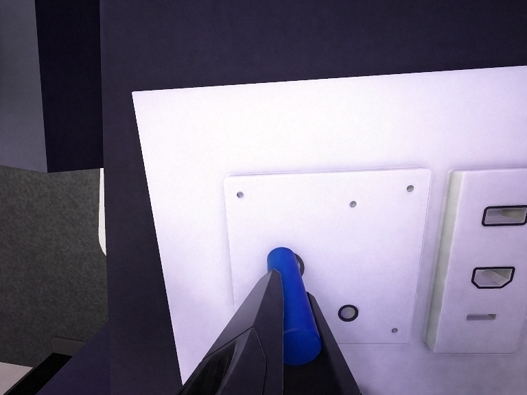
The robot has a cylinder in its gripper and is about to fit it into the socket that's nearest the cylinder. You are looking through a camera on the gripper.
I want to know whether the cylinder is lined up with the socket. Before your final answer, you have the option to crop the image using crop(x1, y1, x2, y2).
crop(160, 185, 370, 395)
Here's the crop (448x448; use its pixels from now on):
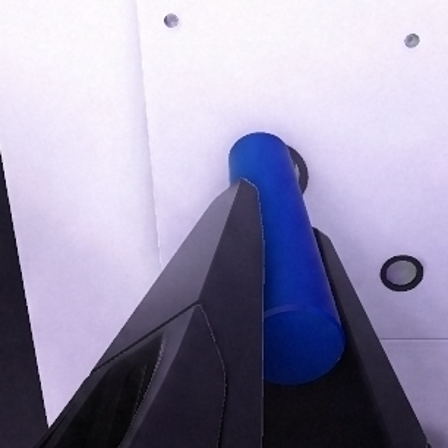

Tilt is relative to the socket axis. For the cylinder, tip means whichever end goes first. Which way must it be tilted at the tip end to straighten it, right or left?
right

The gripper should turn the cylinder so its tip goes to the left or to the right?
So the tip goes to the right.

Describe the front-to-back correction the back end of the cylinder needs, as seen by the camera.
Leaning toward the camera

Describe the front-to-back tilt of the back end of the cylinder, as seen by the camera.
Leaning away from the camera

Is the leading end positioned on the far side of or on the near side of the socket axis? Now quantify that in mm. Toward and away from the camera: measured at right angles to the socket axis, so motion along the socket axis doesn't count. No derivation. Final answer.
9.0 mm to the near side

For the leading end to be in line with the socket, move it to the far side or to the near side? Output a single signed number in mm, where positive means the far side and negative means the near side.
9.0

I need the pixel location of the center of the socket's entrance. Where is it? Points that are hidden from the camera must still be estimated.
(268, 177)

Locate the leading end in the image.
(258, 158)

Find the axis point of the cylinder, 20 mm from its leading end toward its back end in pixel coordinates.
(268, 212)

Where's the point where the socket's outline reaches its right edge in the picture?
(299, 174)

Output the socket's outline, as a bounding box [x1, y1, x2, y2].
[237, 149, 299, 204]

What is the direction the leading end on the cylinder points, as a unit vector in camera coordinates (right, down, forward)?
[-0.02, -0.29, 0.96]

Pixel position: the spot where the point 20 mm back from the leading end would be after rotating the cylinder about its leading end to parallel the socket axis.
(263, 206)

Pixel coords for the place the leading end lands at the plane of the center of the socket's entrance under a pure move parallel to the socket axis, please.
(258, 148)

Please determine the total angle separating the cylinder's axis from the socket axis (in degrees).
5
